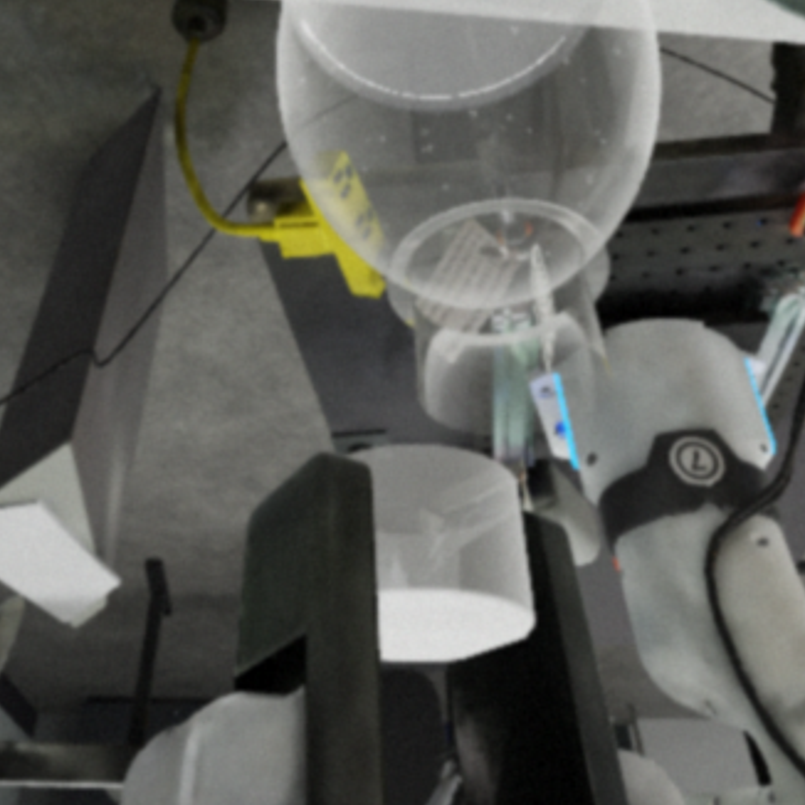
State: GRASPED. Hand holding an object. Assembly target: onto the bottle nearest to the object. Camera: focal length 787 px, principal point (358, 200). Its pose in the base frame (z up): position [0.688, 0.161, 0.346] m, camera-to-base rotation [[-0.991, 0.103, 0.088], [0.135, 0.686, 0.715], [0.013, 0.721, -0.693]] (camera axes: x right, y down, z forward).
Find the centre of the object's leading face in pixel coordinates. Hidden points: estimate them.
(412, 493)
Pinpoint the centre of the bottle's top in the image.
(497, 285)
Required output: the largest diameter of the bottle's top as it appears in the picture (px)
225 px
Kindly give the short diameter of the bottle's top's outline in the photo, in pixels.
134 px
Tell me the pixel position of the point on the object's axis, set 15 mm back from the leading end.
(416, 607)
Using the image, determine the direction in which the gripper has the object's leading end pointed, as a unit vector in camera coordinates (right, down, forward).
[0.02, -0.72, 0.70]
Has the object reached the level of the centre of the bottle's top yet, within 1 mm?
No
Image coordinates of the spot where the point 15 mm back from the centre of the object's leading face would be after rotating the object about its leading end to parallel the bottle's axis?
(419, 607)
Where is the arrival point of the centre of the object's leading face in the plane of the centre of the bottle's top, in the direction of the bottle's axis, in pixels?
(403, 347)
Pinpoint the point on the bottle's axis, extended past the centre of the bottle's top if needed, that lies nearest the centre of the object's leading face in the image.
(523, 438)
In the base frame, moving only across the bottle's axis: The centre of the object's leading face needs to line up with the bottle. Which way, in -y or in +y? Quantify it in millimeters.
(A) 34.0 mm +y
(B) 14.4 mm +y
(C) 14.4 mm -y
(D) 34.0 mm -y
C
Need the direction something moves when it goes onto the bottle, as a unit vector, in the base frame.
[0.00, 0.00, -1.00]
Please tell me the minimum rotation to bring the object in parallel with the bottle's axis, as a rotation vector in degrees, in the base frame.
[-1, -2, 0]
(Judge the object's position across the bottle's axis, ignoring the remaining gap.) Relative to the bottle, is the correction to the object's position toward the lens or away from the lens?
Toward the lens
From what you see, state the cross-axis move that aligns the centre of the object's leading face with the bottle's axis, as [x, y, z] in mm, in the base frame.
[-15.3, -14.4, 0.0]
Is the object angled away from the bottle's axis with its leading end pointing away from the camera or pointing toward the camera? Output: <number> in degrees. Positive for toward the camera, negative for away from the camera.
-0.7
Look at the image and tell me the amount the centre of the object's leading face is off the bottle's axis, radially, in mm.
21.0 mm
